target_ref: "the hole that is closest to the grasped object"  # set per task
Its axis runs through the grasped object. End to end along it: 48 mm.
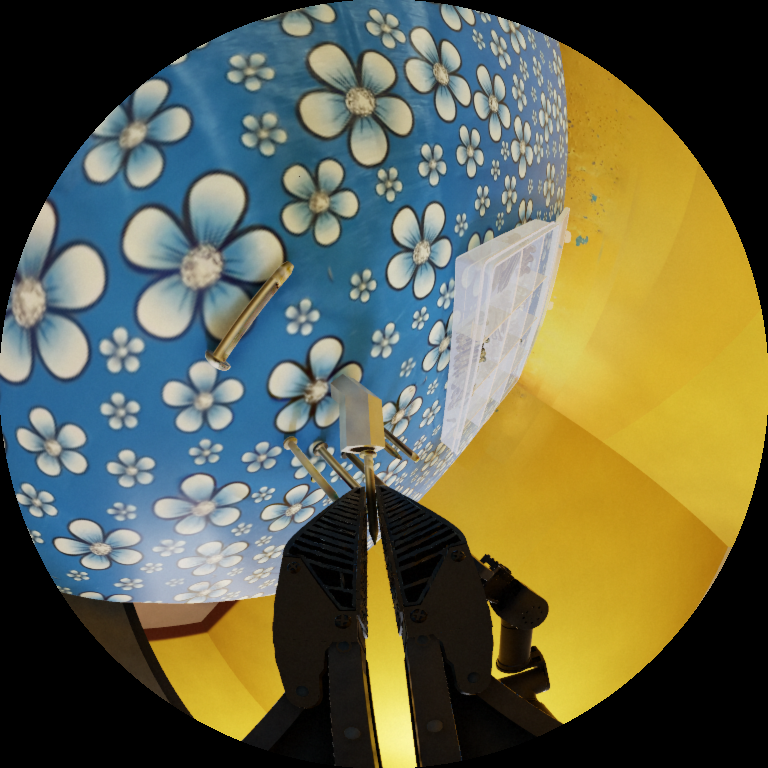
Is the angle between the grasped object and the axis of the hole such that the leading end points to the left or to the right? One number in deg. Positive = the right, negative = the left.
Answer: 0

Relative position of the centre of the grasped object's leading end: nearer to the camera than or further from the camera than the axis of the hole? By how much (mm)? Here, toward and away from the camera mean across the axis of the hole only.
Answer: Unclear from this view: probably between 7.0 mm nearer and 4.0 mm further. A closer look or another angle would help.

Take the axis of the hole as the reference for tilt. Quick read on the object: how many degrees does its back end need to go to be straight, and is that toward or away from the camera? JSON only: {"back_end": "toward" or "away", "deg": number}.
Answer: {"back_end": "away", "deg": 10}

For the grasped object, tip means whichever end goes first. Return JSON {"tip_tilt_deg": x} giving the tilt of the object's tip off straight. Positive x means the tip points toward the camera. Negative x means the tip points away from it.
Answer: {"tip_tilt_deg": -10}
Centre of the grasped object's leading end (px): (367, 451)
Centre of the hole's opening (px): (362, 449)
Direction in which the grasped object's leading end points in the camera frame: [-0.09, -0.81, 0.58]
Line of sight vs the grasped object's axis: 69°
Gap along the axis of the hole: 1.3 mm
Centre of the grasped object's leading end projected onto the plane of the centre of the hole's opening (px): (367, 448)
